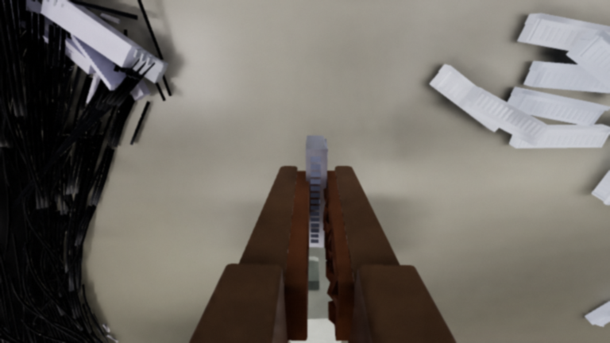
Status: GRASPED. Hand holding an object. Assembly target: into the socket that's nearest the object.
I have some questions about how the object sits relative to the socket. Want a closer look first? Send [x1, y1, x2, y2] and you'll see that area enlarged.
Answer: [230, 110, 440, 320]
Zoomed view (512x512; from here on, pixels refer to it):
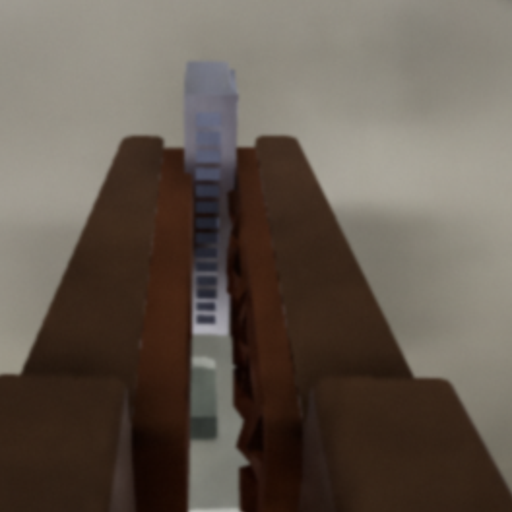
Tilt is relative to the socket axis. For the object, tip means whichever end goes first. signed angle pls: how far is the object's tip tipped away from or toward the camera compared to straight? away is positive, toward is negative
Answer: -7°
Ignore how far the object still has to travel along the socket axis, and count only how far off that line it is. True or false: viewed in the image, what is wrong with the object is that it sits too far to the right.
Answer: True
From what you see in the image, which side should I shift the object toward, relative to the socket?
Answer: The left
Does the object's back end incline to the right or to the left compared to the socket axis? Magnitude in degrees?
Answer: 9° right
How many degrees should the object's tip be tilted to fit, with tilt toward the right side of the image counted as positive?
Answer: 9°
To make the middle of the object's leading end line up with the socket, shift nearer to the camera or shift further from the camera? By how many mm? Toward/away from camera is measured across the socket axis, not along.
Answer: 1 mm nearer
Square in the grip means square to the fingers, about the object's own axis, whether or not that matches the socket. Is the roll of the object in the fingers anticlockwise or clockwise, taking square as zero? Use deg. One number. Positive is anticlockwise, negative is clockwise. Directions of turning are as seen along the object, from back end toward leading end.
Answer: -1
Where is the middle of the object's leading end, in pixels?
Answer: [207, 310]
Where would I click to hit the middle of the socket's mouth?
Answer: [184, 397]
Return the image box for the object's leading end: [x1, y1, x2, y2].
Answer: [186, 286, 228, 336]
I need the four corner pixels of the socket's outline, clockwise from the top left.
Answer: [154, 359], [215, 356], [217, 439], [150, 441]
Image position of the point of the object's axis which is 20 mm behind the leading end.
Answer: [209, 173]
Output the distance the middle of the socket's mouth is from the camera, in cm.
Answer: 9.2 cm
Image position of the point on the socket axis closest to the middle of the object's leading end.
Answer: [163, 327]
